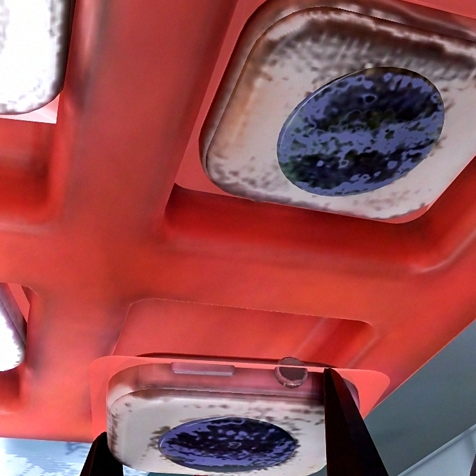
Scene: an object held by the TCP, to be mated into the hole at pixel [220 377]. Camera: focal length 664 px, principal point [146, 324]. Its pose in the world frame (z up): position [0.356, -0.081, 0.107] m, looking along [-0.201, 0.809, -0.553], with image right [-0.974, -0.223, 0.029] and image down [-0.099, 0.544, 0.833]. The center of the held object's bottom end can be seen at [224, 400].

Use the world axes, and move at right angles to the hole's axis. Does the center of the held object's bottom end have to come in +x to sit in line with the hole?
No
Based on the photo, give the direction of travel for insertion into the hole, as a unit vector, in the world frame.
[0.00, 0.00, -1.00]
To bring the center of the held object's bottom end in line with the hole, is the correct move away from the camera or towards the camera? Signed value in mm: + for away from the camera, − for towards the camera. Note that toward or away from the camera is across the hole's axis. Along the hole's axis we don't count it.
28.2
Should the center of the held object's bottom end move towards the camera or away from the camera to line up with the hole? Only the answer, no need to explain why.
Away
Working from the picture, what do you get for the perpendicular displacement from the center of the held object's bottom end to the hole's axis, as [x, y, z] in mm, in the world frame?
[-9.8, 26.4, 0.0]
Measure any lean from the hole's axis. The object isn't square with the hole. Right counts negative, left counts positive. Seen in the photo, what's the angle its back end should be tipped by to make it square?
-4.1°
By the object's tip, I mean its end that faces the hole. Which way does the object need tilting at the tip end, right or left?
Left
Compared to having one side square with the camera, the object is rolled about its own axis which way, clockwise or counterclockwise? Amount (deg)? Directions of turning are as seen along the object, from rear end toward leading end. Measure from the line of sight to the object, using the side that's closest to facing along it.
Clockwise, 8.6°
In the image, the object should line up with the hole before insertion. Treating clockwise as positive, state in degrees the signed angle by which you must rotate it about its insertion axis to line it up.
+10.5°
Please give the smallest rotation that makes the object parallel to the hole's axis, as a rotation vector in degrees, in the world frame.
[1, -4, 0]
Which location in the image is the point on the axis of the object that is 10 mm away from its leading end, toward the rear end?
[225, 447]
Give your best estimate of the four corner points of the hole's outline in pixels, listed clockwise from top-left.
[130, 296], [387, 325], [283, 434], [86, 420]
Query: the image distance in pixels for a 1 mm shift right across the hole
4.0
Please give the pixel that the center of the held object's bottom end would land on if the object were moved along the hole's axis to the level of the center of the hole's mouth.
[215, 315]
